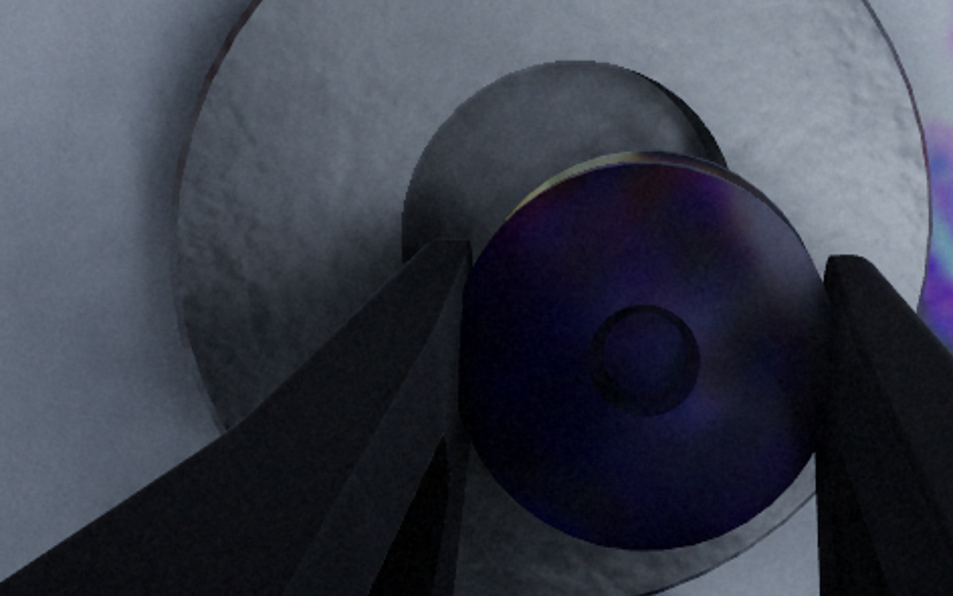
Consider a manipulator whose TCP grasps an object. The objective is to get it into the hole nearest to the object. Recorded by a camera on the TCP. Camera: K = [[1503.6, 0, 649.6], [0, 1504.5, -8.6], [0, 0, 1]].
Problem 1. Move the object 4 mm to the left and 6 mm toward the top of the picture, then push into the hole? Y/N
No. Tilt the object's rear end 14° to the right, pivoting on its leading end. Then make that move, and guide it straight in.
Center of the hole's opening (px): (573, 230)
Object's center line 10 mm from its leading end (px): (644, 356)
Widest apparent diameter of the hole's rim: 346 px
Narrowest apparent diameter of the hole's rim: 330 px
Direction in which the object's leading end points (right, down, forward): [0.02, 0.00, 1.00]
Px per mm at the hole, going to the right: 11.9
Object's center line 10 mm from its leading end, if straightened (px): (677, 358)
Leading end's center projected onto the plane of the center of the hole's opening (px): (626, 301)
